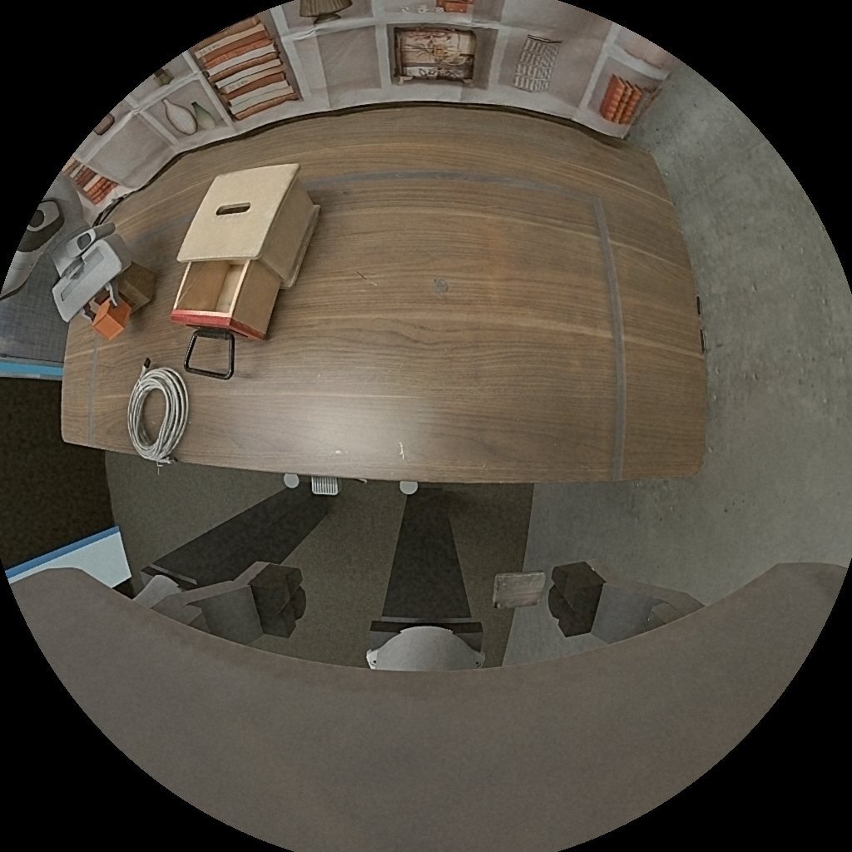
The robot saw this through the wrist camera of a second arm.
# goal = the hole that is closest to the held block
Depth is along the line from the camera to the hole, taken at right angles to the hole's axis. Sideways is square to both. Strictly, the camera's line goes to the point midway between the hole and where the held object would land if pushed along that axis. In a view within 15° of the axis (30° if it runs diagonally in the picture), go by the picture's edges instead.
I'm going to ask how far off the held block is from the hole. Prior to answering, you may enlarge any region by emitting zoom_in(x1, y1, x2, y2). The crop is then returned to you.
zoom_in(60, 240, 160, 340)
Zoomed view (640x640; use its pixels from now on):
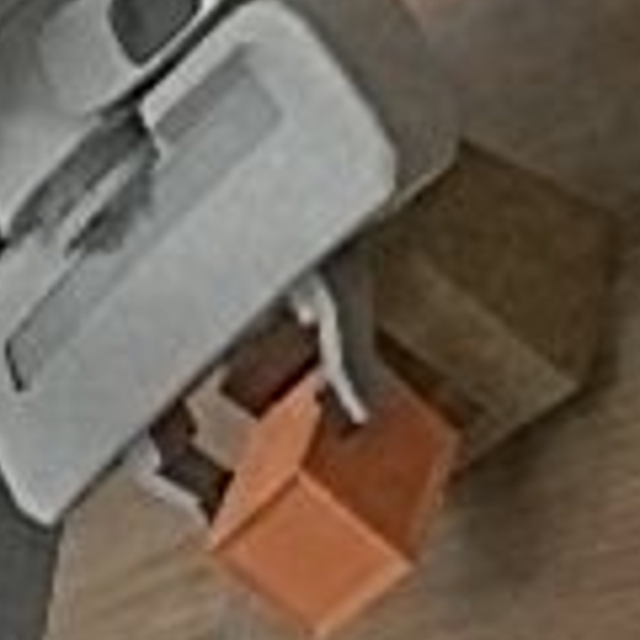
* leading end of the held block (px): [357, 429]
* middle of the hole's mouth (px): [374, 402]
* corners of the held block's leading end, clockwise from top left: [255, 423], [354, 333], [462, 435], [362, 517]
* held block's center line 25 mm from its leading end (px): [333, 488]
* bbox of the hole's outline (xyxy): [264, 313, 487, 483]
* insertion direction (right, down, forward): [-0.19, -0.95, 0.25]
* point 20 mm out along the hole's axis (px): [355, 455]
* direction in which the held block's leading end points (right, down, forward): [-0.31, -0.89, 0.34]
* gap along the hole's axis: 10.6 mm
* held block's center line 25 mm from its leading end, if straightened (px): [333, 497]
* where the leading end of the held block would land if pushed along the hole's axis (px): [367, 401]
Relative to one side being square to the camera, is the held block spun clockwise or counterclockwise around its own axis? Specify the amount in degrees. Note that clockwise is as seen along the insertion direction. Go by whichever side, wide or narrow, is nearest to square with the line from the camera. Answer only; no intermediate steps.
23° clockwise
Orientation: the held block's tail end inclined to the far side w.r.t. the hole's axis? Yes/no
no
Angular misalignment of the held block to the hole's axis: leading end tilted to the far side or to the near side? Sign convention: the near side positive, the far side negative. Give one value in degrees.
-9
